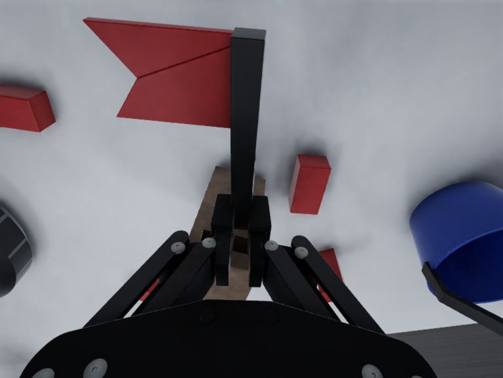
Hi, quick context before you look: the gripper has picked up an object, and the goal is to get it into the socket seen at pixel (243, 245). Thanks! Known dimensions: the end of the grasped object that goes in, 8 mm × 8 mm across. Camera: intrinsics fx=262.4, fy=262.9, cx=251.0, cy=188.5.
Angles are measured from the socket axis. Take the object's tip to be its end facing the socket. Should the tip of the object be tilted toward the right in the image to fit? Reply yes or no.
no
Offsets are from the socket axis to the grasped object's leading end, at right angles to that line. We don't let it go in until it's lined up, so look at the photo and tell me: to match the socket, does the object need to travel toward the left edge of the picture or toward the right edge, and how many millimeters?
Toward the right edge, 4 mm
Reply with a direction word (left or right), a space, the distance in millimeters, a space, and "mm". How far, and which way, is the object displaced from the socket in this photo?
left 4 mm
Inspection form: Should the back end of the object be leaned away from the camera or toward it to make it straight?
The back end should be leaned 11° away from the camera.
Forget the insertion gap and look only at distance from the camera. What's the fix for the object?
Move it away from the camera.
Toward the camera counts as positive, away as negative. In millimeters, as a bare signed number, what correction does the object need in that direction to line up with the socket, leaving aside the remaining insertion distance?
-7
